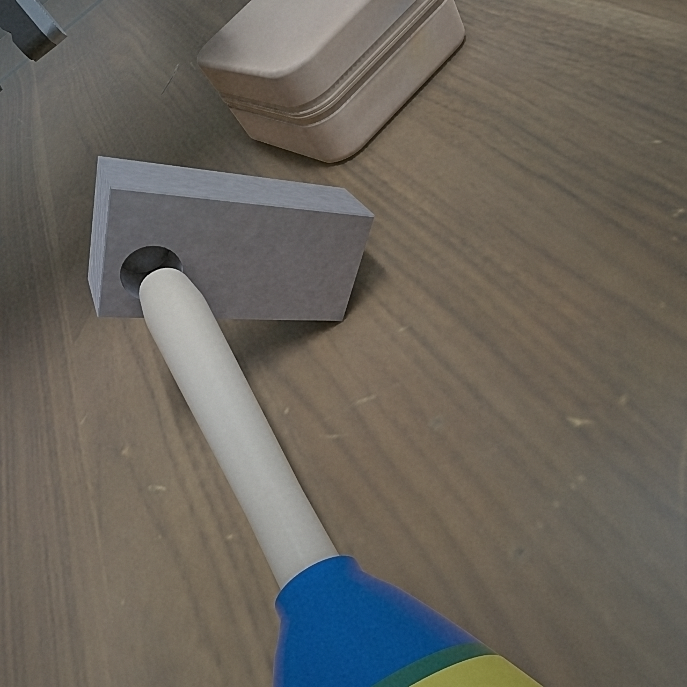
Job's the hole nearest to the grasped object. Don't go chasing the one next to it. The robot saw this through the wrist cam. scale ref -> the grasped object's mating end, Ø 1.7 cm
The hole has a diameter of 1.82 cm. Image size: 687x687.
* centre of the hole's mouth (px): (152, 273)
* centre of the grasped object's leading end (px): (162, 285)
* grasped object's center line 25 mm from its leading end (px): (188, 336)
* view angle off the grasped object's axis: 36°
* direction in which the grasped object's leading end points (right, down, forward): [-0.46, -0.60, 0.66]
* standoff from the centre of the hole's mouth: 8.2 mm
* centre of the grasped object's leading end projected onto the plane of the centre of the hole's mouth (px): (156, 271)
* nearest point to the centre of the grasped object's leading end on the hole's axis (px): (157, 287)

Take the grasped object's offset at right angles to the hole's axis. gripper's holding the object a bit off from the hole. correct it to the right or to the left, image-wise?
to the left

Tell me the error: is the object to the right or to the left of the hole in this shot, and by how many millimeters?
To the right, 1.4 millimeters

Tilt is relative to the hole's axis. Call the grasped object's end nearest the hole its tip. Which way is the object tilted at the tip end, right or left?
Left

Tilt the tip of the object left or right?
Right

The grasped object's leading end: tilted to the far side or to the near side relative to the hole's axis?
near side

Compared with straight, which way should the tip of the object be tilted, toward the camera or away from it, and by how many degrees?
Away from the camera, 5°
